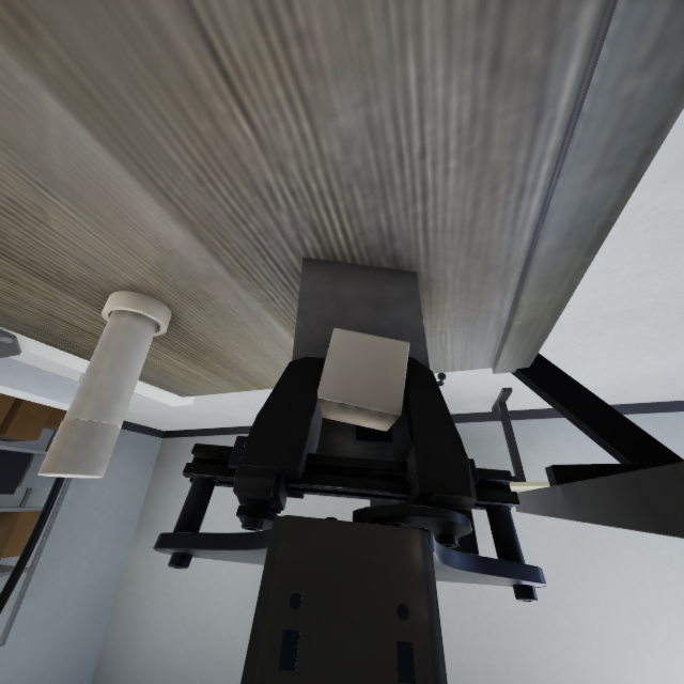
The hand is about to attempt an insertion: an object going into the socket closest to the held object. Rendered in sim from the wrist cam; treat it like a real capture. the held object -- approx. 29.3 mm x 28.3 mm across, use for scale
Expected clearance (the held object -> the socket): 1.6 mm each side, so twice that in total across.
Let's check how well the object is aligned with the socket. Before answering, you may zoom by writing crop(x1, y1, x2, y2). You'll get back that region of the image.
crop(270, 270, 520, 520)
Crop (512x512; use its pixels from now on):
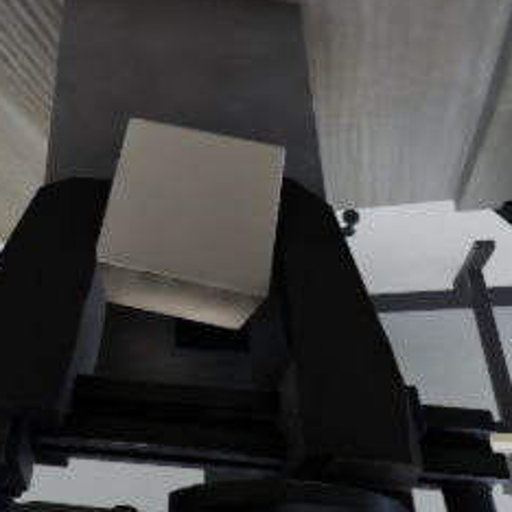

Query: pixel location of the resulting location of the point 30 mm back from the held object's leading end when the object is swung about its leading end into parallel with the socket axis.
(217,196)

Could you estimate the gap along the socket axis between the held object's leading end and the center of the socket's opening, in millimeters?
9 mm

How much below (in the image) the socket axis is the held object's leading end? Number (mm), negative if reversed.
-3

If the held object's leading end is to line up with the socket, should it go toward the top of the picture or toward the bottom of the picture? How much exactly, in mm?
Down, 3 mm

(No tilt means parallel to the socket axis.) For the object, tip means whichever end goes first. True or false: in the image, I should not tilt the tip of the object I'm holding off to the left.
False

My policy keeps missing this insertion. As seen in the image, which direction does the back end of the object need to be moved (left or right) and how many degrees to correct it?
Right, 7.5 degrees

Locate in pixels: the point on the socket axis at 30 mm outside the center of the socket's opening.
(291,237)

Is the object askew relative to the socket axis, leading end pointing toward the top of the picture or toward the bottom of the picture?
Up

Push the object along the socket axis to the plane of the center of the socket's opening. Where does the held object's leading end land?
(173,262)

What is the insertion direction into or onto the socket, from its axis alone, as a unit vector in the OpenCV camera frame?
[-0.16, 0.47, 0.87]

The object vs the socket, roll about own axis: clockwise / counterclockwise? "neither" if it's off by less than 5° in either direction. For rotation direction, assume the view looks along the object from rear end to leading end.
Clockwise

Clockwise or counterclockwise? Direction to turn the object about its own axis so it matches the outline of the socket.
Counterclockwise

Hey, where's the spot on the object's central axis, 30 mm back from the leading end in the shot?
(195,201)

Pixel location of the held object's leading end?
(181,251)

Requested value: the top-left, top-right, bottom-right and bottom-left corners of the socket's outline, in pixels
(174,212), (303,222), (318,355), (174,348)

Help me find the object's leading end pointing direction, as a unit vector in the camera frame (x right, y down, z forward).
[-0.03, 0.44, 0.90]

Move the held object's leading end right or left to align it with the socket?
Right

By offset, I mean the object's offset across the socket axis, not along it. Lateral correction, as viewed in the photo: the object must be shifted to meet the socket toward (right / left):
Right

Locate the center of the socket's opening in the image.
(243,280)
